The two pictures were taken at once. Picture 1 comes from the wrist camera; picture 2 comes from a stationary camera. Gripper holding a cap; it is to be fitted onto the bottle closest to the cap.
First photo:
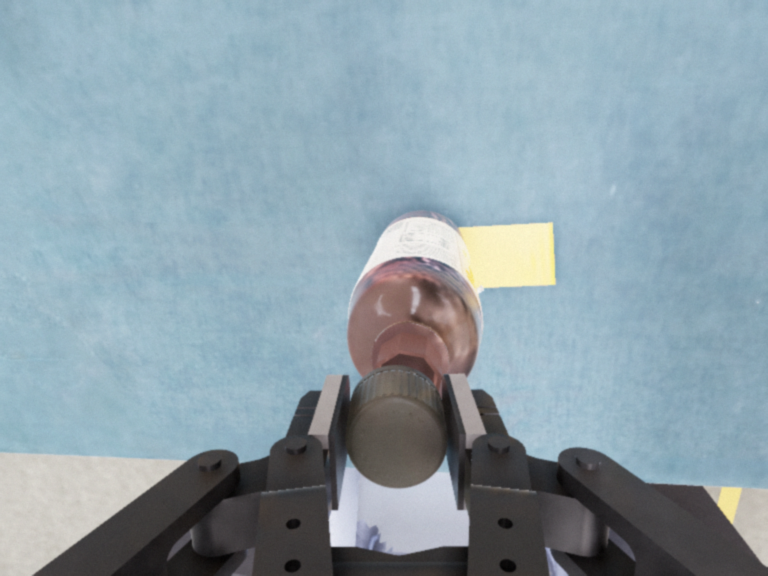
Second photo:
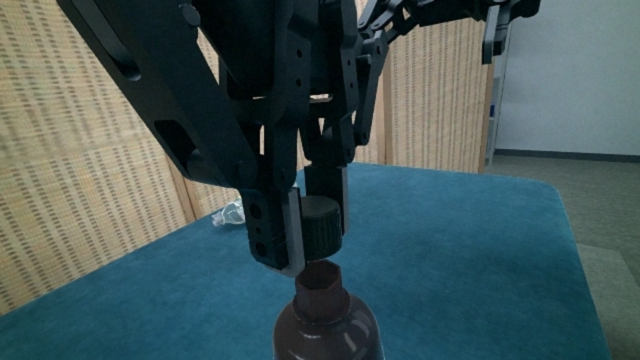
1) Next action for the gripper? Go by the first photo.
Swing the cap's back end 4 deg left and 2 deg farther from the camera, pivoting on its leading end. Move the cap 2 mm right. Then guide it straight on.
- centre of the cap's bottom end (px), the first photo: (396, 409)
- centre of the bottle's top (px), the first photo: (406, 381)
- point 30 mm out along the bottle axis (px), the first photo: (401, 429)
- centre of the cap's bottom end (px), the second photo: (310, 243)
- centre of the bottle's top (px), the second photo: (317, 274)
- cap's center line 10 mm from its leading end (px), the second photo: (308, 224)
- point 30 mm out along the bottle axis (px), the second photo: (311, 222)
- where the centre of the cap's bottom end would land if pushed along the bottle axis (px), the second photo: (314, 276)
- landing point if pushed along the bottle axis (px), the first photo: (400, 380)
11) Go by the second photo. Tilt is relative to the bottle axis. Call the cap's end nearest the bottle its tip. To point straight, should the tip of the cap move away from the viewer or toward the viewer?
away
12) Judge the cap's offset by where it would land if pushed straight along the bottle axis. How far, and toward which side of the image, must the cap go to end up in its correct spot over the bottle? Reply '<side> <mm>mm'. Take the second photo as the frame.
right 2mm
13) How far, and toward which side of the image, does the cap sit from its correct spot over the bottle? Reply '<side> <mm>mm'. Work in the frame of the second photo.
left 2mm
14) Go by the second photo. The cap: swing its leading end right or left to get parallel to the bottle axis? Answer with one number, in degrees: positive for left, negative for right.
-1
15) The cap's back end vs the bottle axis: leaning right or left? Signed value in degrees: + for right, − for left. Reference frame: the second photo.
1
